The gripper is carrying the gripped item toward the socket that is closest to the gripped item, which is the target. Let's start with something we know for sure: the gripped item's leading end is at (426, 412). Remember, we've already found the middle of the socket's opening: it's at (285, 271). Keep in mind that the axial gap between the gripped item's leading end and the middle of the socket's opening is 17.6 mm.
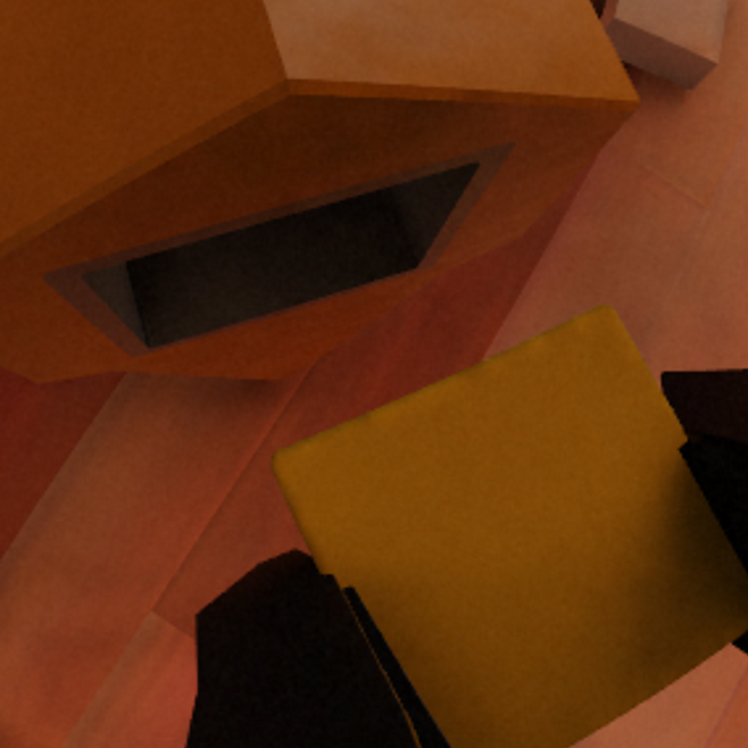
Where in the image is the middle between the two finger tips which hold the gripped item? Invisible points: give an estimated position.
(507, 565)
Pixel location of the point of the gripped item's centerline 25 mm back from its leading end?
(553, 651)
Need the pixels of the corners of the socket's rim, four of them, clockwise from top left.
(78, 274), (483, 160), (417, 267), (149, 349)
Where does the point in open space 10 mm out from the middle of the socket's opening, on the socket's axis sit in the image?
(317, 367)
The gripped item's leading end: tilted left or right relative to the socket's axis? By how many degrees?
Left, 5°
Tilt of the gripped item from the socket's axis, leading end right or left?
Left
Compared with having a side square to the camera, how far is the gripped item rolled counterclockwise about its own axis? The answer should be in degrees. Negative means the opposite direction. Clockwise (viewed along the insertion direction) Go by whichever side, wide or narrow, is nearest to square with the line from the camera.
-11
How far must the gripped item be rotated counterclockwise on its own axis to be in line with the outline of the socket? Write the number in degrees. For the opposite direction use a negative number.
0
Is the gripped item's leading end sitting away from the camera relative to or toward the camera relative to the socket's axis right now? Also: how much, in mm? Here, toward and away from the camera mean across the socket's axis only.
Toward, 3 mm
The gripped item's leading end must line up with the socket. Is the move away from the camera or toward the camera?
Away
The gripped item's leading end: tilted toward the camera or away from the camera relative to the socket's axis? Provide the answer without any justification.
Away
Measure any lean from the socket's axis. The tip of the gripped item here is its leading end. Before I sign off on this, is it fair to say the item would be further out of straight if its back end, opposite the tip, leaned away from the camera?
No
